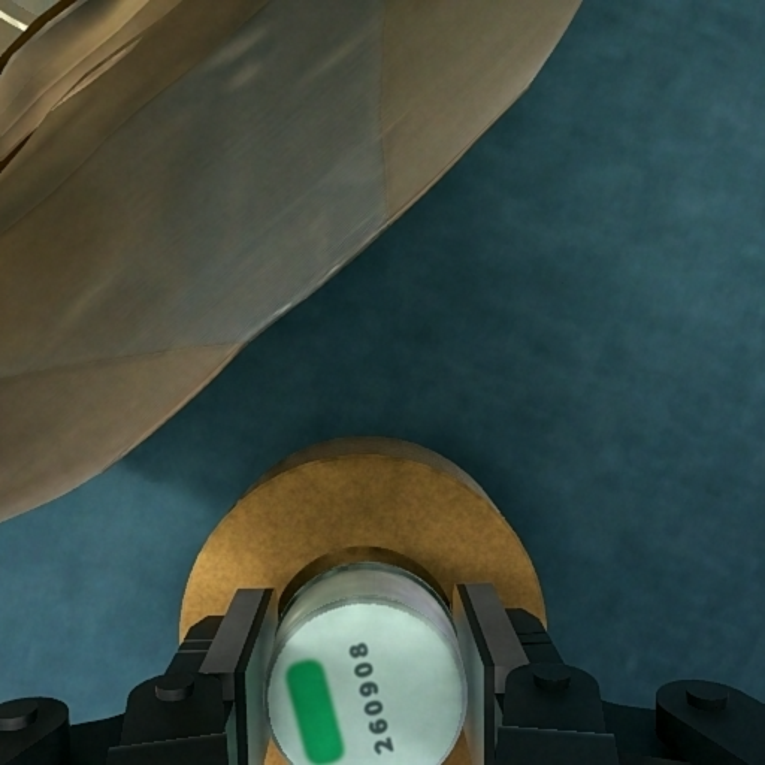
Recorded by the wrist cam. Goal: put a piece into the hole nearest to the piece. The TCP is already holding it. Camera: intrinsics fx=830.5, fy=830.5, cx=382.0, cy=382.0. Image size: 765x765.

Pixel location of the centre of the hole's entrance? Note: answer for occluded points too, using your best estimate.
[363, 637]

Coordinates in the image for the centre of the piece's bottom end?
[366, 653]

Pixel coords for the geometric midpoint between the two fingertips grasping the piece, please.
[366, 650]

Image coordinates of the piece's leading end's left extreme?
[272, 650]

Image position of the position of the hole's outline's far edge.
[360, 728]

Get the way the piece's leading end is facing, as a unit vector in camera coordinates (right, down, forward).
[-0.01, -0.04, 1.00]

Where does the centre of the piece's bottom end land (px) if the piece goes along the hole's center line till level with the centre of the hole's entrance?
[366, 628]

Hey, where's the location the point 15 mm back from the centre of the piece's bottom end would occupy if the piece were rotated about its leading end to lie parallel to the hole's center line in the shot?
[365, 687]

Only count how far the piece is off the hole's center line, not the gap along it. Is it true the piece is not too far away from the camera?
Yes
